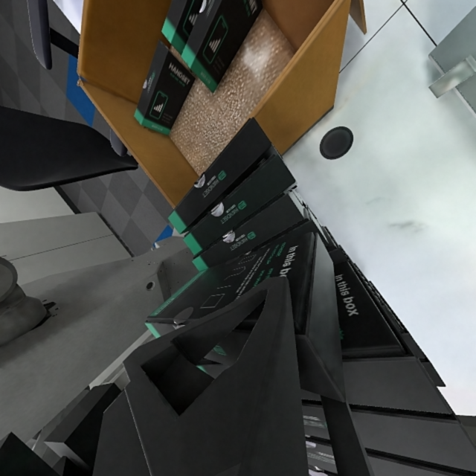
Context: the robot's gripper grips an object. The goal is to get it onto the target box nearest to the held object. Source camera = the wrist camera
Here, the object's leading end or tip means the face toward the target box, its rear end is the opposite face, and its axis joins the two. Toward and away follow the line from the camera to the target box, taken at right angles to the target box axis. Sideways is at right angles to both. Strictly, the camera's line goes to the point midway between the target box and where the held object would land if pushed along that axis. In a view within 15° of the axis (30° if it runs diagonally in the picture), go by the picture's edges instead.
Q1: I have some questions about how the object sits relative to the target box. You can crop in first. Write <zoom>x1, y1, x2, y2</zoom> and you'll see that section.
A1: <zoom>170, 130, 420, 380</zoom>
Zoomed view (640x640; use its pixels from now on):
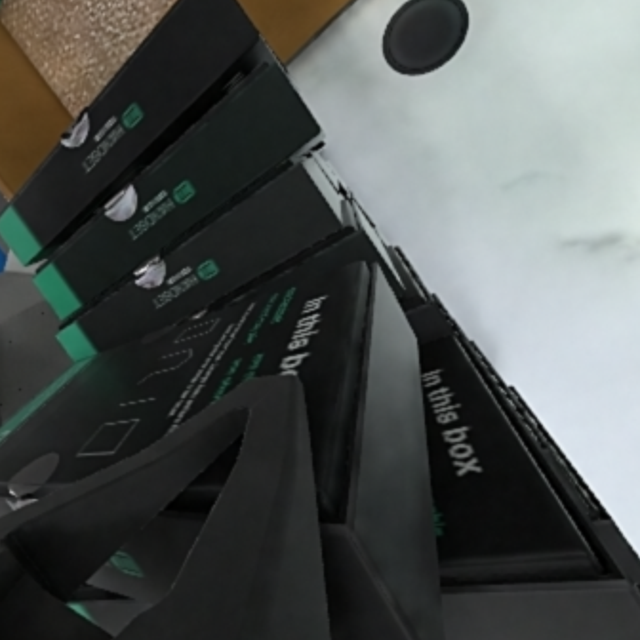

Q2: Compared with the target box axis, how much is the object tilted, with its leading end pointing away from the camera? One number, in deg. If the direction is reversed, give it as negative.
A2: -9

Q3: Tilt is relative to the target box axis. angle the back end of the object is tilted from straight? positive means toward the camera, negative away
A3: -9°

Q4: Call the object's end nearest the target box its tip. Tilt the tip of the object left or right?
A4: Left

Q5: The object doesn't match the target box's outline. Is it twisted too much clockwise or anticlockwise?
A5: clockwise

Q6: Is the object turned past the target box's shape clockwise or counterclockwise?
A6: clockwise

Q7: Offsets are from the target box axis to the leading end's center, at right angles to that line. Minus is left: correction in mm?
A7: 5.8 mm

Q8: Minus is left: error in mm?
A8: -5.8 mm

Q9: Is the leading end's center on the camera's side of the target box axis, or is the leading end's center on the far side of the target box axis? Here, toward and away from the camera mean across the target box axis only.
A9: camera's side

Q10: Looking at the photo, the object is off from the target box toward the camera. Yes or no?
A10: Yes
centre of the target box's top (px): [214, 345]
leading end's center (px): [198, 351]
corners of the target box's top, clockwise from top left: [92, 377], [362, 225], [409, 295], [122, 420]
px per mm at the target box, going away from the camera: 1.4
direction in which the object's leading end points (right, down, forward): [0.47, -0.41, 0.78]
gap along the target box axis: 16.1 mm
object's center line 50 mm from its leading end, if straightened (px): [161, 408]
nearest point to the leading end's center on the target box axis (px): [205, 359]
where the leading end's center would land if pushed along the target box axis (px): [207, 337]
